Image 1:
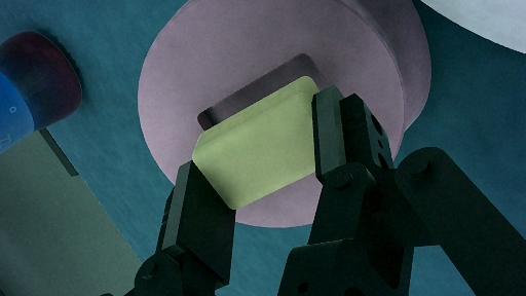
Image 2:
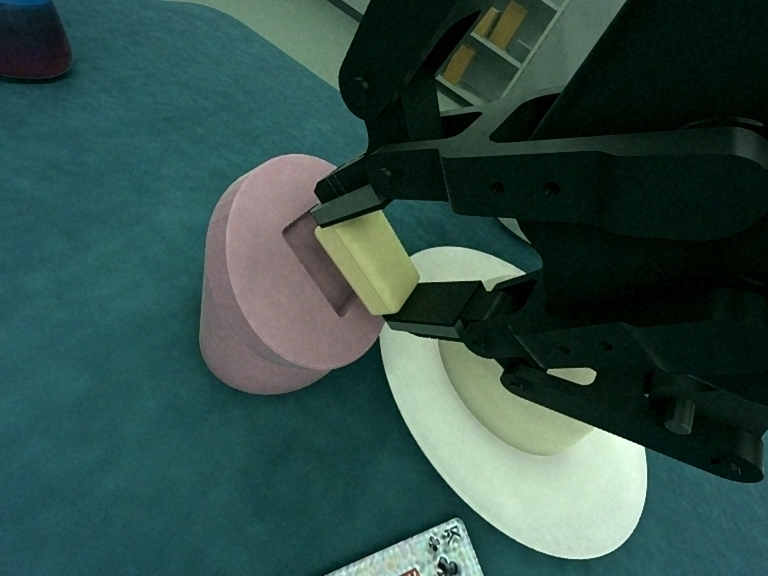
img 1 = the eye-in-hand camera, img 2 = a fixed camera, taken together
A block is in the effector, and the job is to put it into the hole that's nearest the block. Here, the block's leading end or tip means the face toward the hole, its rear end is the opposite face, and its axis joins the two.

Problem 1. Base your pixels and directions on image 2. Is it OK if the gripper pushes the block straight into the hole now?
Not yet. Swing the block's rear end 4.3° to the far side, pivoting on its leading end. Move the block 2.3 mm toward the top of the picture and 1.1 mm to the near side. Then guide it straight in.
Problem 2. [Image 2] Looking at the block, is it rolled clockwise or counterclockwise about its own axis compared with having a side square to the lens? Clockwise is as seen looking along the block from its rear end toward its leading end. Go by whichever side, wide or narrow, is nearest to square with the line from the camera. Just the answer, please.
counterclockwise
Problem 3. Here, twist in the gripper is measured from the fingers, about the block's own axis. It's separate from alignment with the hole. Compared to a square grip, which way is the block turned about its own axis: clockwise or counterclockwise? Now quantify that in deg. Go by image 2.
0.3° counterclockwise
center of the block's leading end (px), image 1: (271, 132)
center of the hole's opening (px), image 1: (269, 117)
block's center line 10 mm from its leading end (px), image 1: (268, 149)
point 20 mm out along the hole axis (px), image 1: (263, 144)
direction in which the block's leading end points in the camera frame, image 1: [0.12, -0.53, 0.84]
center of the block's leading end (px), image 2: (358, 260)
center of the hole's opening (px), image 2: (330, 261)
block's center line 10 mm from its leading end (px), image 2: (375, 255)
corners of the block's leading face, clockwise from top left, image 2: (310, 232), (345, 201), (396, 282), (371, 318)
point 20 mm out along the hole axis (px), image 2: (365, 252)
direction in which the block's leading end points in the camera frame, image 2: [-0.73, 0.13, 0.67]
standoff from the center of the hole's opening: 14.5 mm
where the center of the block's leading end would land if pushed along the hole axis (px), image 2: (333, 265)
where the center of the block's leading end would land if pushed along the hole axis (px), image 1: (275, 113)
